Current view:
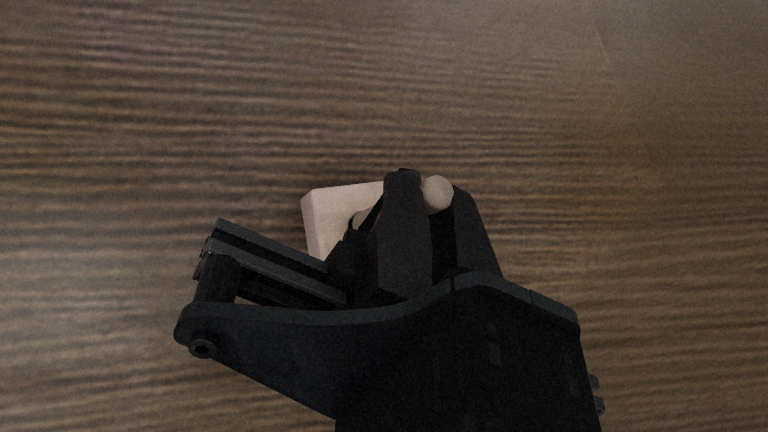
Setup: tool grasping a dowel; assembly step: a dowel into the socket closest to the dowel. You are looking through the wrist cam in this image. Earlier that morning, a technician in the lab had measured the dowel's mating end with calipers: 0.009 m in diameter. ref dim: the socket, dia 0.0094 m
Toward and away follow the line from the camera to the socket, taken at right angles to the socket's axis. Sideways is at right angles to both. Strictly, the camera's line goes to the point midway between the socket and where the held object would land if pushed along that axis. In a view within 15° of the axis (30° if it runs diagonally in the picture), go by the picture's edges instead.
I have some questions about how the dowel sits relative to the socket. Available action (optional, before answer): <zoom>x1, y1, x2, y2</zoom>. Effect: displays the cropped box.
<zoom>300, 190, 400, 290</zoom>
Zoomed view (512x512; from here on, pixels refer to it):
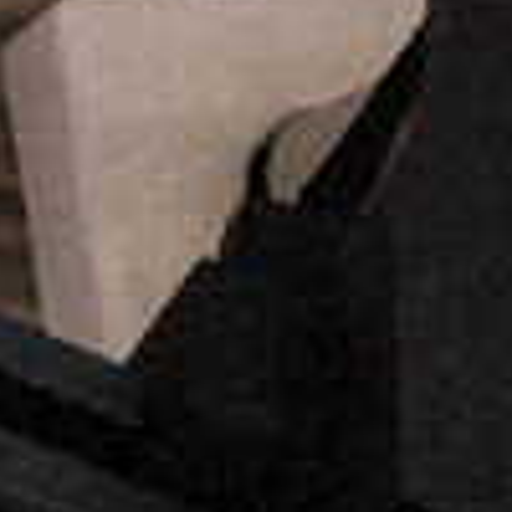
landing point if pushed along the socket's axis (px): [320, 189]

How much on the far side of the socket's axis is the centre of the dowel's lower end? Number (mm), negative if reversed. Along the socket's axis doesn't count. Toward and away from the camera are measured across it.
-0.3

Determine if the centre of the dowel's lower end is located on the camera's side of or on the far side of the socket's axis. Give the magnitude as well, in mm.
0.3 mm to the camera's side
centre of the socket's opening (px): [325, 188]
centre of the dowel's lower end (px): [335, 181]
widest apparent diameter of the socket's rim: 162 px
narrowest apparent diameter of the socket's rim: 151 px
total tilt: 5 degrees
